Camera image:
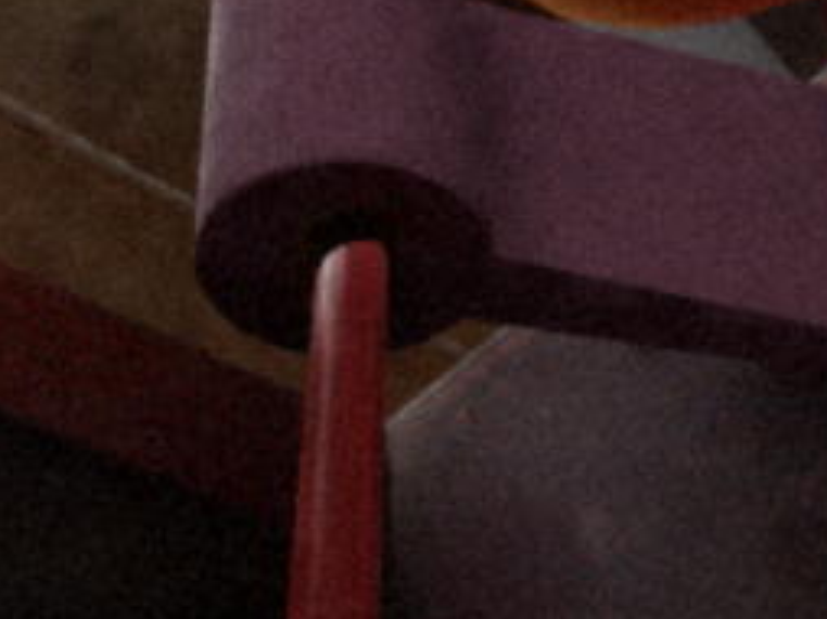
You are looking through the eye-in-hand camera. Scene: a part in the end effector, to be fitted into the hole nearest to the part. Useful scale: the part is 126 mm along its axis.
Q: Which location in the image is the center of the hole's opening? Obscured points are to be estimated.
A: [344, 265]
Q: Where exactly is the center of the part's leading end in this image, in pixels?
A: [350, 269]
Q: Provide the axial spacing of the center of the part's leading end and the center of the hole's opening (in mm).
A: 9.5 mm
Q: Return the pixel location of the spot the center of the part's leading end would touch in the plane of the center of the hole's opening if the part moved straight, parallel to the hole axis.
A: [348, 199]
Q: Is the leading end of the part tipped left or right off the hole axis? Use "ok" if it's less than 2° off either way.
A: right
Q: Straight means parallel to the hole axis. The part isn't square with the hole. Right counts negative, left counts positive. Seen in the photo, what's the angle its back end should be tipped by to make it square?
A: -4°
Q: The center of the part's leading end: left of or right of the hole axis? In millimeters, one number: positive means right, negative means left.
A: 0.7
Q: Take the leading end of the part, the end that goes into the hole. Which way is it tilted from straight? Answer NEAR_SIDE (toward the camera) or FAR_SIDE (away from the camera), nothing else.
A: NEAR_SIDE
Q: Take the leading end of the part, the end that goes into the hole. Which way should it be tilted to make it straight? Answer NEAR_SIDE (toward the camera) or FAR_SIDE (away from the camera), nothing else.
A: FAR_SIDE
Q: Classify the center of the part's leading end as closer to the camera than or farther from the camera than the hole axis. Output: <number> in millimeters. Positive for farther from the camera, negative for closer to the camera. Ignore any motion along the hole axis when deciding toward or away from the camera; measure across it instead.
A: -10.7
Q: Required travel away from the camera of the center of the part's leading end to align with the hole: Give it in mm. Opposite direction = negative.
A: 10.7
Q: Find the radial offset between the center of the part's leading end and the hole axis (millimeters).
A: 10.7 mm
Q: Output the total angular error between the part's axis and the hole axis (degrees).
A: 8°
